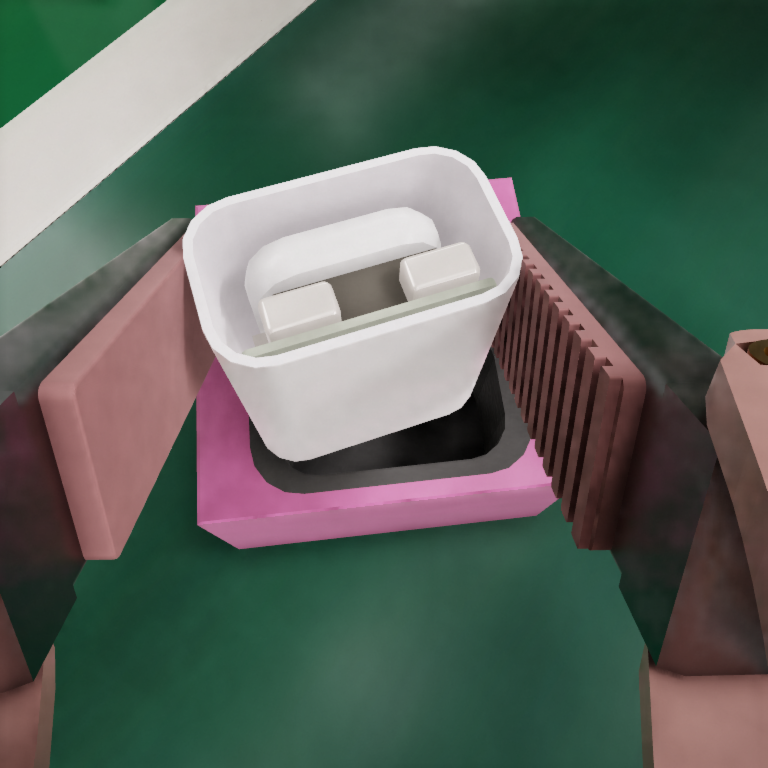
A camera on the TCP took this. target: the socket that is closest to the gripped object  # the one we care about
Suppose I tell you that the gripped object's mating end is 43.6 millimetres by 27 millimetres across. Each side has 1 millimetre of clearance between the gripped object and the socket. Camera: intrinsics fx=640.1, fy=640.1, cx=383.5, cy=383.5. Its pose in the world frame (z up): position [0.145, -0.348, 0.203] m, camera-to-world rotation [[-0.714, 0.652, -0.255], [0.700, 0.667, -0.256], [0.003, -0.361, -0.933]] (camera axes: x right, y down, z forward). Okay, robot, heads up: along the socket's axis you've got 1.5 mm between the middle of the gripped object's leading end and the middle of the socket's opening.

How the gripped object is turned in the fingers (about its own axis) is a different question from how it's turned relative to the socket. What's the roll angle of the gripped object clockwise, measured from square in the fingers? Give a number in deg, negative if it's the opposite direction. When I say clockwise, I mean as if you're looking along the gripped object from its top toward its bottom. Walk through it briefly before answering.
Across its bottom, its midline runs from (255, 412) to (457, 349)
Square in the fingers, that would run from (252, 381) to (464, 379)
So it's rolled about 18° counterclockwise
So: -18
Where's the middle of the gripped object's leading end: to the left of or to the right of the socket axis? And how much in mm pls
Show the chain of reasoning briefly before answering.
Bottom at (359, 380), socket at (387, 396)
Gap along the axis ≈ 1.5 mm
Pushed straight in, it lands at (359, 383)
Its miss has a component of 27.8 px left
Scale that way ≈ 4.95 px/mm
Offset = 27.8 / 4.95 = 5.6 mm
So: left, 5.6 mm
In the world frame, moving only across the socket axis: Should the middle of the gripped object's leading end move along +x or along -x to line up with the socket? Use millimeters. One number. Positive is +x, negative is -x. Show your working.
Move right ≈ 5.6 mm, along [-0.74, 0.67, 0.00]
Move to the far side ≈ -3.2 mm, along [-0.67, -0.74, 0.00]
x: 5.6 × -0.74 + -3.2 × -0.67 = -2.0 mm
So: -2.0
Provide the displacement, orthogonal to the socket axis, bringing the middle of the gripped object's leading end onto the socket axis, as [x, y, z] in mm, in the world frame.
[-2.0, 6.1, 0.0]
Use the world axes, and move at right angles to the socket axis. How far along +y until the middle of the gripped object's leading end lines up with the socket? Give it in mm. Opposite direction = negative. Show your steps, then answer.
Move right ≈ 5.6 mm, along [-0.74, 0.67, 0.00]
Move to the far side ≈ -3.2 mm, along [-0.67, -0.74, 0.00]
y: 5.6 × 0.67 + -3.2 × -0.74 = 6.1 mm
So: 6.1
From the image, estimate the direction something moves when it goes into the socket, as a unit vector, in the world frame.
[0.00, 0.00, -1.00]
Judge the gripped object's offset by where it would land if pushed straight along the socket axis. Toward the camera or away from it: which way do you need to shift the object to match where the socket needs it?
Toward
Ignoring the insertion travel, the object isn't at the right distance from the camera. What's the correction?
Bring it closer to the camera.
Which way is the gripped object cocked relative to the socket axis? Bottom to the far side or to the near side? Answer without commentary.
near side
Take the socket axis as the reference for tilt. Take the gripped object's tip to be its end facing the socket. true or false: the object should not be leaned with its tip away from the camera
false
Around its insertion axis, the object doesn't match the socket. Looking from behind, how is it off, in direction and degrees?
Counter-clockwise by 13°
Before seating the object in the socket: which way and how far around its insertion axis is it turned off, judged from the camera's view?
counterclockwise 13°
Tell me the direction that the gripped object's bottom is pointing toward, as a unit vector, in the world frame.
[0.03, 0.01, -1.00]
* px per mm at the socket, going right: 5.0
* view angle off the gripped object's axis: 23°
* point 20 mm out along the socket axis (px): (388, 357)
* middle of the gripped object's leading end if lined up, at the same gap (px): (387, 394)
